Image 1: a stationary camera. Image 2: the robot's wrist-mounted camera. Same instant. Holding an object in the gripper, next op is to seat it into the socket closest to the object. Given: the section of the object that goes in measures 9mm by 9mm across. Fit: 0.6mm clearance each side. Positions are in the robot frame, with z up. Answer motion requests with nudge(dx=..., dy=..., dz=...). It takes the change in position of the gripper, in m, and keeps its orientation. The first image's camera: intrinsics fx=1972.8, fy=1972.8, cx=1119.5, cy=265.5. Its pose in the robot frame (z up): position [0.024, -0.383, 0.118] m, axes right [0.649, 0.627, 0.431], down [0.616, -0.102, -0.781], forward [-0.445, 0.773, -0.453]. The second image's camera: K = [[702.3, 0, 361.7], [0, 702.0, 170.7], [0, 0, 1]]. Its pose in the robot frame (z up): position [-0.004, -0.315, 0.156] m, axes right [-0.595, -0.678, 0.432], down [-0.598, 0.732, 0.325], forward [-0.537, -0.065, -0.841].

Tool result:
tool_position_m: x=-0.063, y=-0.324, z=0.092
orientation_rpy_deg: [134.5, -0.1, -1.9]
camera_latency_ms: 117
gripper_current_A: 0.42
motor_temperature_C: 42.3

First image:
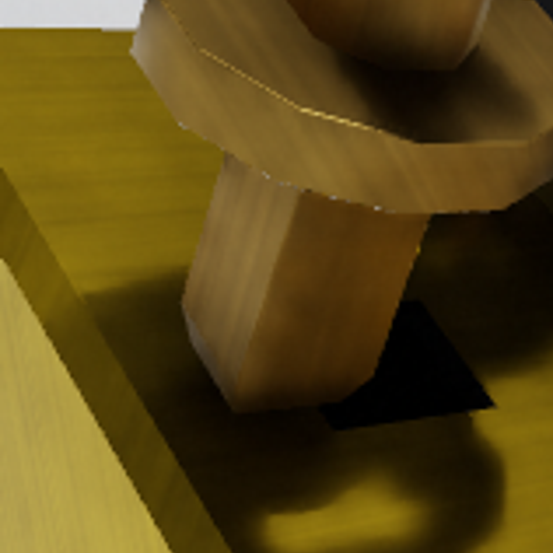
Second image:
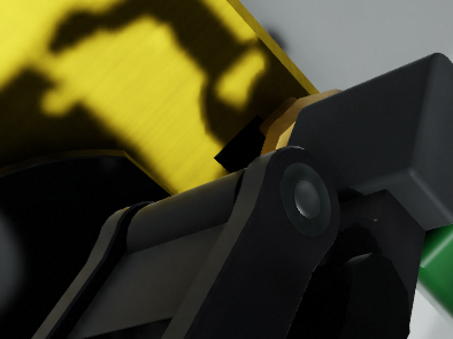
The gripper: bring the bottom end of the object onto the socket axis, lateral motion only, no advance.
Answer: nudge(dx=-0.001, dy=0.008, dz=0.000)
